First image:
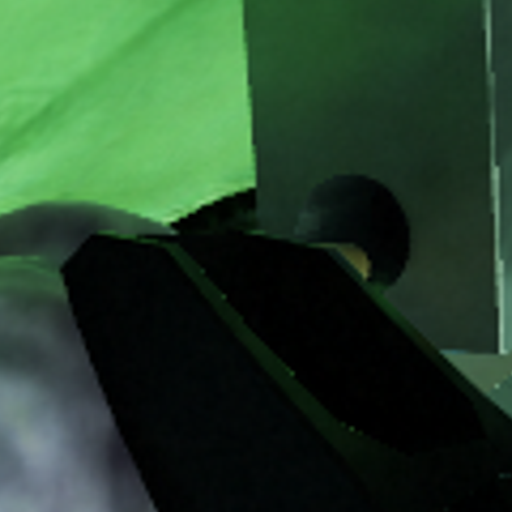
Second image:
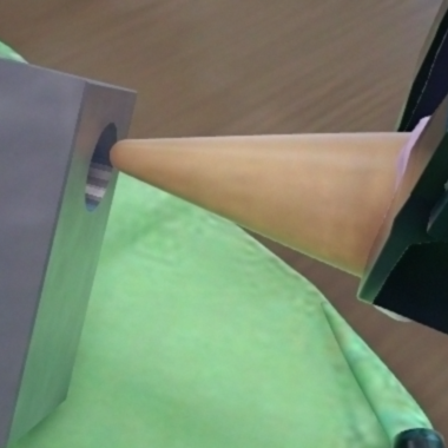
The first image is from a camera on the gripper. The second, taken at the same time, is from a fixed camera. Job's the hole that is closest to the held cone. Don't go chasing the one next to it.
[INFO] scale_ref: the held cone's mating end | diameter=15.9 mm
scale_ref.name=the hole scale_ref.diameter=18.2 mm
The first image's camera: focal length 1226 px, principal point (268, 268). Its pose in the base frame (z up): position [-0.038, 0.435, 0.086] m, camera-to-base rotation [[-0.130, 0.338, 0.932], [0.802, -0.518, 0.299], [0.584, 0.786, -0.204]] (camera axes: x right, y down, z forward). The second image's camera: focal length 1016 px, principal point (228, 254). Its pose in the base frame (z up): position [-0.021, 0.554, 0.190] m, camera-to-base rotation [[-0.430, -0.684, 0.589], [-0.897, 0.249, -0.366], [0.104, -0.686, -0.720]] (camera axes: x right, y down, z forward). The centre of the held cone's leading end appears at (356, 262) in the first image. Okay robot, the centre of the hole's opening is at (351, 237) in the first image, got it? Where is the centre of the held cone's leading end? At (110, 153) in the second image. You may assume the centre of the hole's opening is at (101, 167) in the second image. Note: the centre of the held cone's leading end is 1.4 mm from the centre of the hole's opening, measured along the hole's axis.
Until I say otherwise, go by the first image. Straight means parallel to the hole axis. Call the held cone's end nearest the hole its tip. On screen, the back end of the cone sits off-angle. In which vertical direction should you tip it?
Up
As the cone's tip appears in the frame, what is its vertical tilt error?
Tip tilted up
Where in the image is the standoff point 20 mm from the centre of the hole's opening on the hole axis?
(278, 260)
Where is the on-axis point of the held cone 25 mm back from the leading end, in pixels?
(265, 306)
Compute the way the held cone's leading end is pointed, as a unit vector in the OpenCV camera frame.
[0.51, -0.23, 0.83]
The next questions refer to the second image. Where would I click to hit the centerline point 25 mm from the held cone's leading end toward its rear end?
(234, 178)
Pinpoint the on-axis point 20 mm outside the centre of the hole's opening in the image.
(198, 193)
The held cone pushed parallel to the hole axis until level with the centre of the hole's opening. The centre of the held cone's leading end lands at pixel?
(103, 151)
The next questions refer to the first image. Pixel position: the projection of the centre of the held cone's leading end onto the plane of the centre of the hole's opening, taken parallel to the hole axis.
(360, 260)
